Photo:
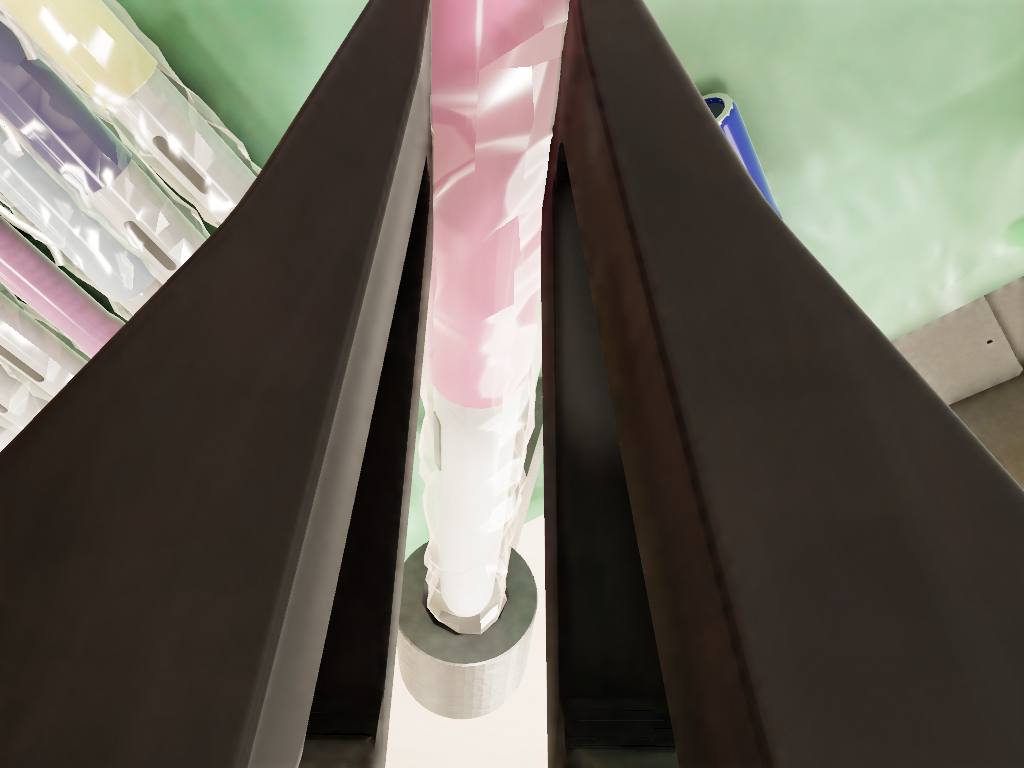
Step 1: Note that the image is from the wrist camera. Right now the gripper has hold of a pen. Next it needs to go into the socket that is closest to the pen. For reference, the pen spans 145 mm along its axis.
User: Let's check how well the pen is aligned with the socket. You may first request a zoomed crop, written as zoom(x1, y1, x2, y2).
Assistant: zoom(290, 390, 650, 750)
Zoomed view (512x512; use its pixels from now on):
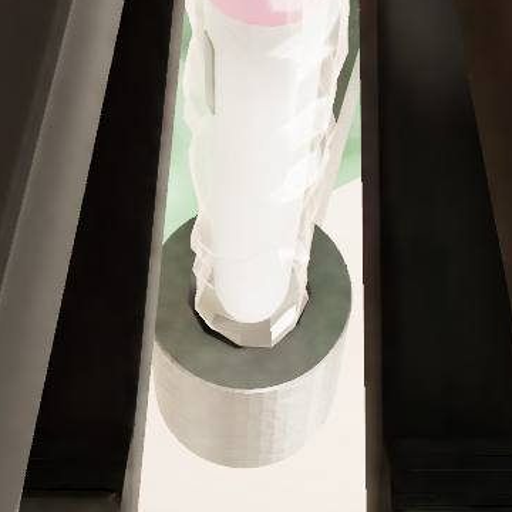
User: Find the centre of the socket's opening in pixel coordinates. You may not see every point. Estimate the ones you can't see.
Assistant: (249, 289)
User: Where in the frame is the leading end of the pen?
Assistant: (251, 295)
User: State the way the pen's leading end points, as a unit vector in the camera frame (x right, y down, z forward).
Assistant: [-0.07, 0.59, 0.80]
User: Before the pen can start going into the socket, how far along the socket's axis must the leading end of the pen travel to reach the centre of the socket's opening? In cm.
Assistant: 0.35 cm
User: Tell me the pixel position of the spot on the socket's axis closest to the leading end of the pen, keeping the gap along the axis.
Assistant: (250, 278)
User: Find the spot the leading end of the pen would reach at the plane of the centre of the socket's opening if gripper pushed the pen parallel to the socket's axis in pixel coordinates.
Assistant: (251, 306)
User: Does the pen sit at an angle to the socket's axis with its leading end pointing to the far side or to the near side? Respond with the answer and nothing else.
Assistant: Far side
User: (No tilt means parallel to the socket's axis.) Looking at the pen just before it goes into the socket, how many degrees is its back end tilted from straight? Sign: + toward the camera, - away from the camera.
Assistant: +5°
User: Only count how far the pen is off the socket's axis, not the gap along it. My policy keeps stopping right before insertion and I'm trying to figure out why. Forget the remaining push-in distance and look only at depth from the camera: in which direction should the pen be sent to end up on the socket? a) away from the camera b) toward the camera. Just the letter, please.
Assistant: a
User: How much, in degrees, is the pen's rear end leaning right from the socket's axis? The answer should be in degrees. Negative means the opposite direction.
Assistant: 0
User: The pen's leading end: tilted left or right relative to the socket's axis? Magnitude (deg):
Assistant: 0 deg
